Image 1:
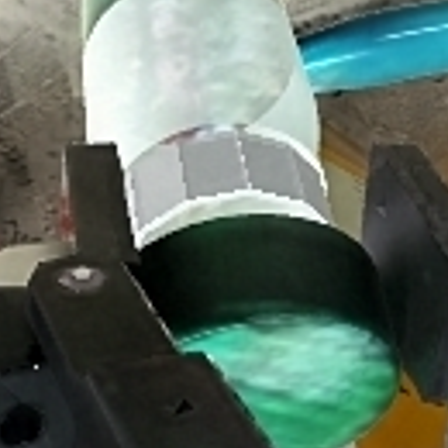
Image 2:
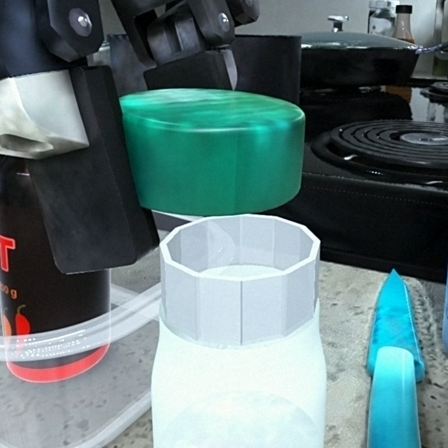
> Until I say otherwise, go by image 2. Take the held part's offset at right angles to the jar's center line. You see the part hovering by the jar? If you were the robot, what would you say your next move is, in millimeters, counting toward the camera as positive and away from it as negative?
+2.5 mm
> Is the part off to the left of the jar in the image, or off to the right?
It's off to the left.
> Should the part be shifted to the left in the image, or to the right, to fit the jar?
It should be shifted to the right.
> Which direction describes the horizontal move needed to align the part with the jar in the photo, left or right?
Right
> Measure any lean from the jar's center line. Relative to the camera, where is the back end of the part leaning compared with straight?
Toward the camera
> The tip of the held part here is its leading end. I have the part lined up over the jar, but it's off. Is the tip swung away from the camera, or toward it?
Away from the camera.
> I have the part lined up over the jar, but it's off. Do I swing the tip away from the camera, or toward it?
Toward the camera.
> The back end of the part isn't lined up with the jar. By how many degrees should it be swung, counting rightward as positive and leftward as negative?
-3.3°
